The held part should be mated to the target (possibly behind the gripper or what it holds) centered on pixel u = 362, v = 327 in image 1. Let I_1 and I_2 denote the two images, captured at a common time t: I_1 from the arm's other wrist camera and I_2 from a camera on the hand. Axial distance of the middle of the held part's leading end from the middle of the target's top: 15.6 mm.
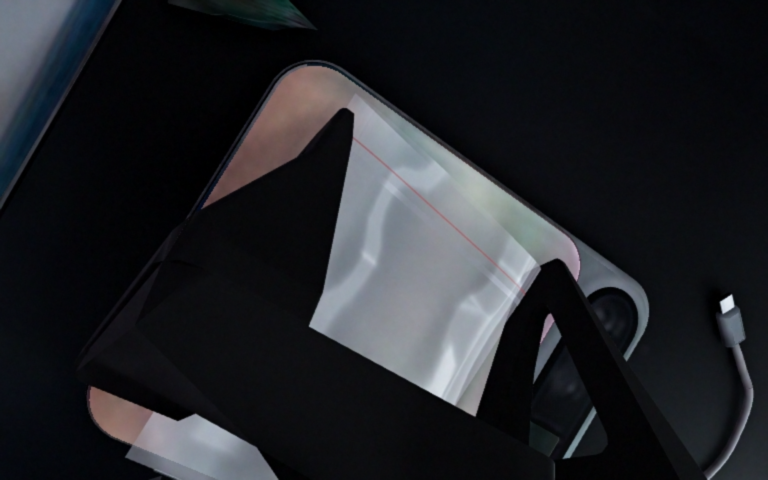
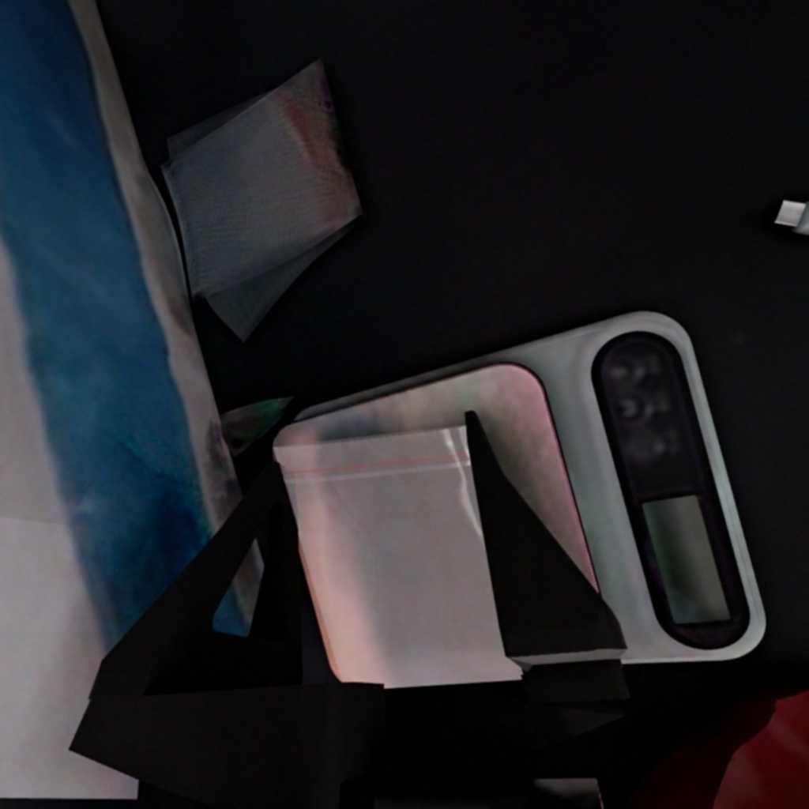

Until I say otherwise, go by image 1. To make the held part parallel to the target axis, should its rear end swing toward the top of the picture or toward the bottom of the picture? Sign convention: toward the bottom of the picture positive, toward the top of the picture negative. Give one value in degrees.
-4

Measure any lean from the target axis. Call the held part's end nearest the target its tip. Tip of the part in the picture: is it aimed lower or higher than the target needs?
higher

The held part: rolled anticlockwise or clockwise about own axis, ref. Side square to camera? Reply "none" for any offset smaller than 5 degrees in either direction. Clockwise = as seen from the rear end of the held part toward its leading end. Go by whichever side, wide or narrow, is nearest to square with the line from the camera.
anticlockwise

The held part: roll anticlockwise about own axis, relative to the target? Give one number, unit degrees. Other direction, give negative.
-1

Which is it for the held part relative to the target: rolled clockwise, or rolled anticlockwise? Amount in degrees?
1 degree clockwise

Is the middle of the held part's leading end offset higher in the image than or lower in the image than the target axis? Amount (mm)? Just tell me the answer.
0.3 mm lower

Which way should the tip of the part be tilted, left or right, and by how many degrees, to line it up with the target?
Right, 2 degrees

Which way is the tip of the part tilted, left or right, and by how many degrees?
Left, 2 degrees
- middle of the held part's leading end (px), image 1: (356, 345)
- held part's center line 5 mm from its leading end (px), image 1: (361, 352)
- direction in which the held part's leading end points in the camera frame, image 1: [-0.30, -0.20, 0.93]
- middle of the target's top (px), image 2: (423, 543)
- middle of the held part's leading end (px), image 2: (404, 570)
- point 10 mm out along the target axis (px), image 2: (416, 554)
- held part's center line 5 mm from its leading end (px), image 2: (400, 577)
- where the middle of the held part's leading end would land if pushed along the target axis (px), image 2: (415, 552)
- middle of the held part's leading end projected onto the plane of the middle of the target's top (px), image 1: (346, 329)
